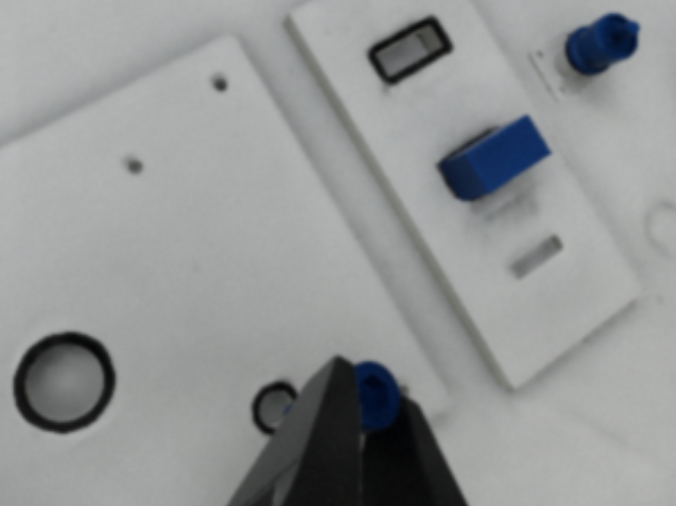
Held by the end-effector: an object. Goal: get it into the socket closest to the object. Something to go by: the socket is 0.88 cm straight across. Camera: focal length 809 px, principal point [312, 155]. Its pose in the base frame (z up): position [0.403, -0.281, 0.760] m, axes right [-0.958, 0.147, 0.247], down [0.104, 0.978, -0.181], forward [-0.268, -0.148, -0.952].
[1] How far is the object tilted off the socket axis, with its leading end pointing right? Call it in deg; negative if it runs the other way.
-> -17.8

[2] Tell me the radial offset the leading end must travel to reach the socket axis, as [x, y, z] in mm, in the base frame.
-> [0.0, 0.3, 0.0]

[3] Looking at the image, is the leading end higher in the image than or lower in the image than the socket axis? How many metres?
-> higher, 0.0003 m

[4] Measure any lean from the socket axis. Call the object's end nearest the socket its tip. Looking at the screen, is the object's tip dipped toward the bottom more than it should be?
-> Yes

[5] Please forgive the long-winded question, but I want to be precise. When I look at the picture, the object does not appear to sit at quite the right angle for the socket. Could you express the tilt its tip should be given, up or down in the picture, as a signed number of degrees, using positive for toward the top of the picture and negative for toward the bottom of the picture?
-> +15.9°
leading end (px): [299, 420]
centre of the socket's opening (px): [277, 409]
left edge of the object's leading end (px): [282, 419]
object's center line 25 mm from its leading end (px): [366, 397]
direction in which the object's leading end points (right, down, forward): [-0.52, 0.42, 0.74]

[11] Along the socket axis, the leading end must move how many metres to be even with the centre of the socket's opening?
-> Can't tell exactly from nearly end-on: about 0.0120 to 0.0330 m. A look from the side would help.
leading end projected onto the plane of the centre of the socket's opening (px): [277, 407]
